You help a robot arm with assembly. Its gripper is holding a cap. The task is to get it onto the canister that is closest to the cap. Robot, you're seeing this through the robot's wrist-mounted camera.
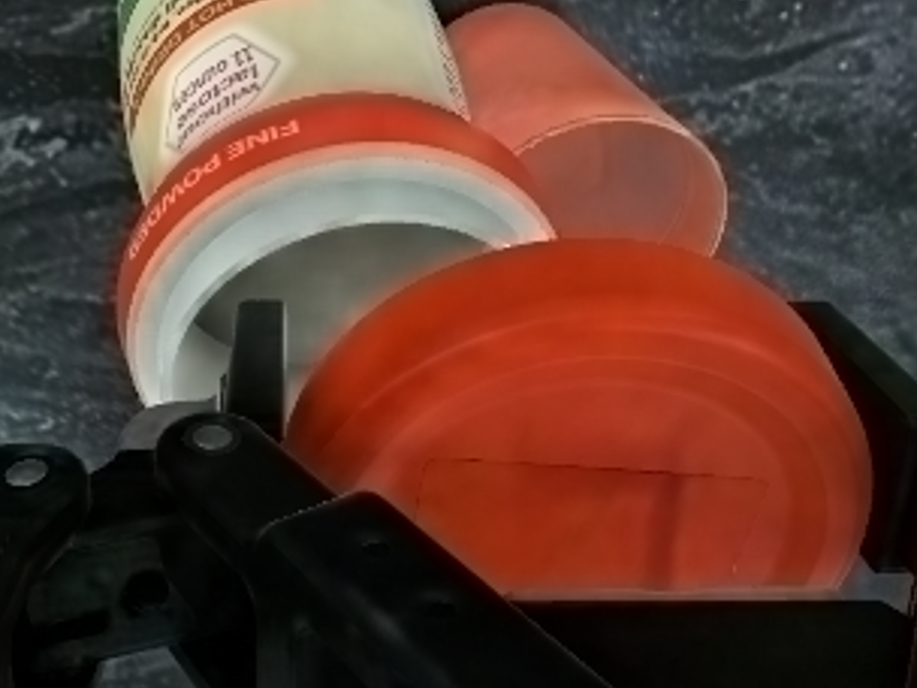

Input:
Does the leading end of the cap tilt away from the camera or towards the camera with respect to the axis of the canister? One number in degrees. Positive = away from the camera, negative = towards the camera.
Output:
7
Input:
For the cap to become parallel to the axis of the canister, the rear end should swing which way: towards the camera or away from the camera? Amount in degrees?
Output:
away, 7 degrees
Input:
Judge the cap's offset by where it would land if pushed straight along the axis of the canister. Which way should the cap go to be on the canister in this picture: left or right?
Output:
left
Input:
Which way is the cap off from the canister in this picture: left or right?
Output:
right
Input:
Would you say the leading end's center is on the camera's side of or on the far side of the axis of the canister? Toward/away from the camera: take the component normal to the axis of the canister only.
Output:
camera's side
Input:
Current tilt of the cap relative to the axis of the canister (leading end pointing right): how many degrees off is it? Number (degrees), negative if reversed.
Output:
7
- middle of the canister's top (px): [365, 378]
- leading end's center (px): [556, 471]
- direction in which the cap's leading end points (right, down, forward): [-0.03, -0.52, 0.86]
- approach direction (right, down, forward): [-0.17, -0.58, 0.79]
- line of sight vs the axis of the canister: 45 degrees
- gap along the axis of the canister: 30.6 mm
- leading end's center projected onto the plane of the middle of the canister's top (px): [492, 321]
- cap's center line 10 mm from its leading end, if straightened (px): [582, 531]
